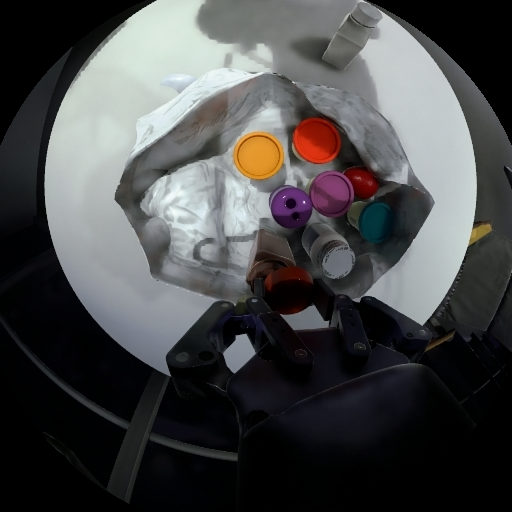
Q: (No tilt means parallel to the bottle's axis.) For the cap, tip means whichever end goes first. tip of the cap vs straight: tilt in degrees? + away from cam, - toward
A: -10°

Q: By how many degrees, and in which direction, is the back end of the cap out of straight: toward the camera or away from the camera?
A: 10°, away from the camera

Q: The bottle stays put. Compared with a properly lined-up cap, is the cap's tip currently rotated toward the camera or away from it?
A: The tip is rotated 10° toward the camera.

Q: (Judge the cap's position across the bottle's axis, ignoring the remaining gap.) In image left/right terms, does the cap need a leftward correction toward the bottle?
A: Yes

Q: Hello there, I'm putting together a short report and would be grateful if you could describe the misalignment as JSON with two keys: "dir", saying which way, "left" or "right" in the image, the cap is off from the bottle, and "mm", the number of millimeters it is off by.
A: {"dir": "right", "mm": 14.7}
